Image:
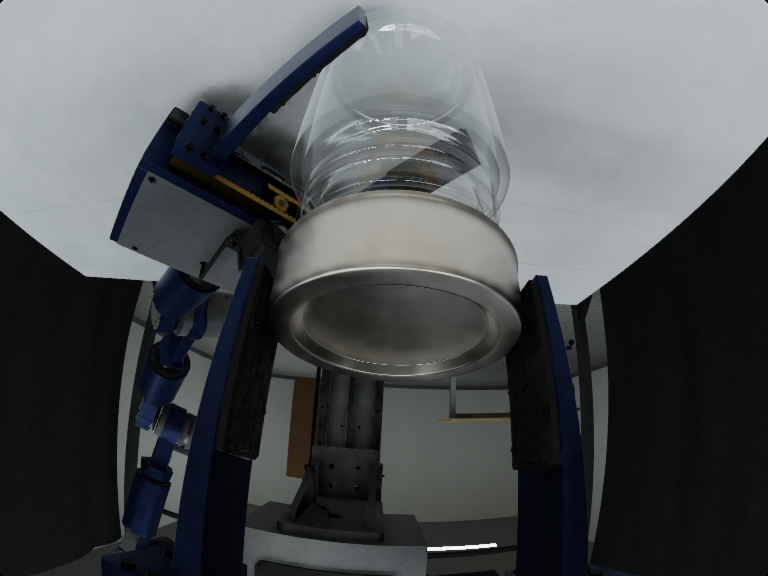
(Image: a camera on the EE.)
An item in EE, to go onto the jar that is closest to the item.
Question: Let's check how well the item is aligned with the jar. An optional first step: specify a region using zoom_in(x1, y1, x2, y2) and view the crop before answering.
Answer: zoom_in(220, 90, 610, 480)
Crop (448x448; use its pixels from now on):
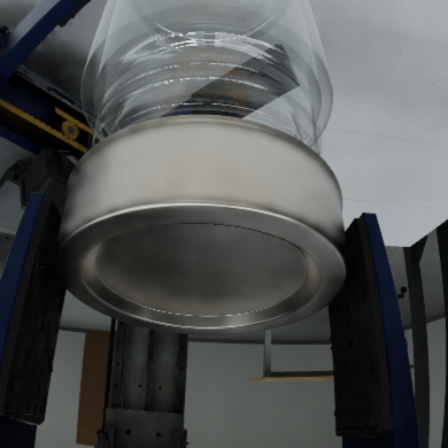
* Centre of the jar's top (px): (203, 179)
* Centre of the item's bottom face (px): (203, 221)
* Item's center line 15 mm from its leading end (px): (201, 271)
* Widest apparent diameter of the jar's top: 230 px
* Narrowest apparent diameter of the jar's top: 124 px
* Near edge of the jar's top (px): (206, 101)
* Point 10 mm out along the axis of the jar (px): (202, 214)
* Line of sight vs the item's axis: 55°
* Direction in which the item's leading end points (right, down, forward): [0.05, -0.83, 0.55]
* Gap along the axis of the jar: 9.1 mm
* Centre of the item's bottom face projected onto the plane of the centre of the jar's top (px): (204, 191)
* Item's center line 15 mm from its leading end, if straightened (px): (200, 275)
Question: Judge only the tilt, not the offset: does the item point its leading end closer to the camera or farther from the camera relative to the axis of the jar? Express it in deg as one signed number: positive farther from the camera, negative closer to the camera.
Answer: 10
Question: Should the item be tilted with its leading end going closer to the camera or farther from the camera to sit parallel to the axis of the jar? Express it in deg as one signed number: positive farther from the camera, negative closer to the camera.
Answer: -10
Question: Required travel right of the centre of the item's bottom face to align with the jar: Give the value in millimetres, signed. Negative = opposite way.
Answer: -0.3
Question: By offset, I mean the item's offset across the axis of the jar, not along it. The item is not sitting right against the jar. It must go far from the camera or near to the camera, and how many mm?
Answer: Near to the camera, by 6.1 mm.
